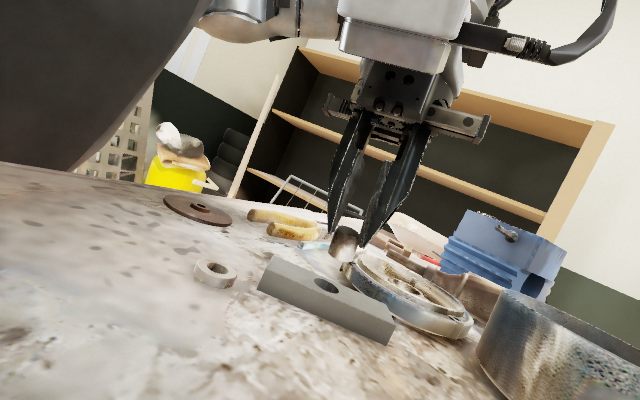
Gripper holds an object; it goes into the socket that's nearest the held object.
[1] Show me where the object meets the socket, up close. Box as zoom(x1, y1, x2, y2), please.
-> zoom(280, 230, 380, 330)
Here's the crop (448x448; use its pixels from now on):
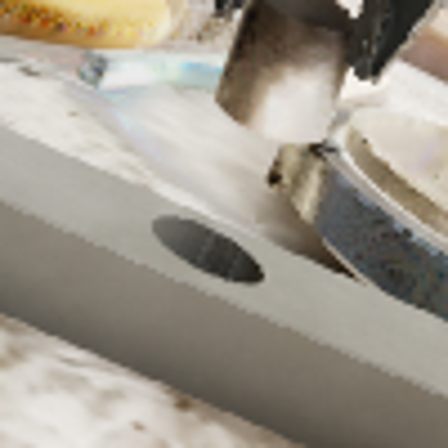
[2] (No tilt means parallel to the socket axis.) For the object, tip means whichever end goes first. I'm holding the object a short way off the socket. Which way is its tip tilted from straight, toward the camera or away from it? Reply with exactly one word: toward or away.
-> away
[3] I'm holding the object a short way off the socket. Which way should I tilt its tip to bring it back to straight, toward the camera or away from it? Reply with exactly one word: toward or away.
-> toward
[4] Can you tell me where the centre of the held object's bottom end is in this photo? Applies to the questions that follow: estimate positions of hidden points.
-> (270, 112)
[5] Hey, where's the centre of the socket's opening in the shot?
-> (207, 248)
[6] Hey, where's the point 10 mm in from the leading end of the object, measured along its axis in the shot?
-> (293, 47)
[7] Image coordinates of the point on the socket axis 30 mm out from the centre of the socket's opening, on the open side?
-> (297, 55)
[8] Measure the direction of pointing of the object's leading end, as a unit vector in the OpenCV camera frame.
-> [-0.29, 0.93, 0.24]
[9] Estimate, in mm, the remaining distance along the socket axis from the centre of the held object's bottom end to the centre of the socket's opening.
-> 21.0 mm
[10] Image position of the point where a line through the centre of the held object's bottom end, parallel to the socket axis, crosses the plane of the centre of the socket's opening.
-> (207, 246)
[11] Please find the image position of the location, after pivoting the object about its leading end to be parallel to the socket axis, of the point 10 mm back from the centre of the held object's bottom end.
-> (300, 47)
